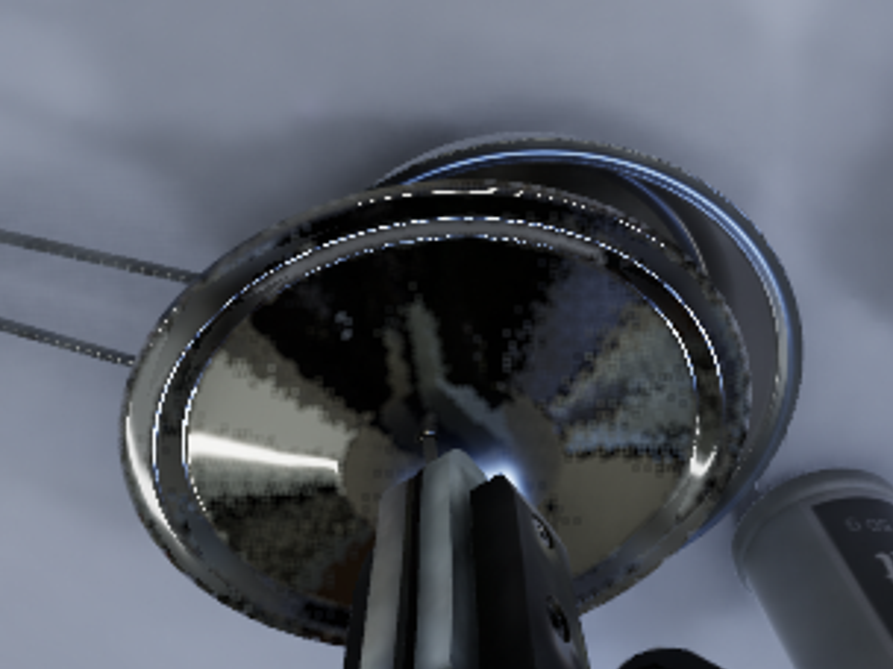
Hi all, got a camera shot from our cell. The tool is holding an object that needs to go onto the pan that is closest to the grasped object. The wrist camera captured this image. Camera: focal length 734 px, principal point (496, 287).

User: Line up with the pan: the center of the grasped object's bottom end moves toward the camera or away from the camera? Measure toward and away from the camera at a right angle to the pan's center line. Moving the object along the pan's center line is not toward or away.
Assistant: away
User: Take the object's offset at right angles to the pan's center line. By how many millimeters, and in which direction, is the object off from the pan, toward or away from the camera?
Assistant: 3 mm toward the camera
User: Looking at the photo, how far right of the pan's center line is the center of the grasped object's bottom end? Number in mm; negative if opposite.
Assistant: -11
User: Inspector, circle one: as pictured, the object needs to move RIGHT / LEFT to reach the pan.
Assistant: Right
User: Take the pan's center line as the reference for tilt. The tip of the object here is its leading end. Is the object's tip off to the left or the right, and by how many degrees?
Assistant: The left, 3.0°
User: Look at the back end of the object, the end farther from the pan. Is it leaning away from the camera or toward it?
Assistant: Away
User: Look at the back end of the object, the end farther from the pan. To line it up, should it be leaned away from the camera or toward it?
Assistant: Toward it
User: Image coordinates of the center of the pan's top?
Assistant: (531, 408)
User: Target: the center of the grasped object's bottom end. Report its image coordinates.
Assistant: (470, 449)
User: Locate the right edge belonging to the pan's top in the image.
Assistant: (804, 371)
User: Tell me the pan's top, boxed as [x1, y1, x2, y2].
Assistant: [248, 140, 804, 598]
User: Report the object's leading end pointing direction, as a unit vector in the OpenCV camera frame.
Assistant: [-0.14, -0.52, 0.84]
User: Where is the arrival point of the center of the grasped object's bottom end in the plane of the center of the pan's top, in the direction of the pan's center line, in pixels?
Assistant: (467, 401)
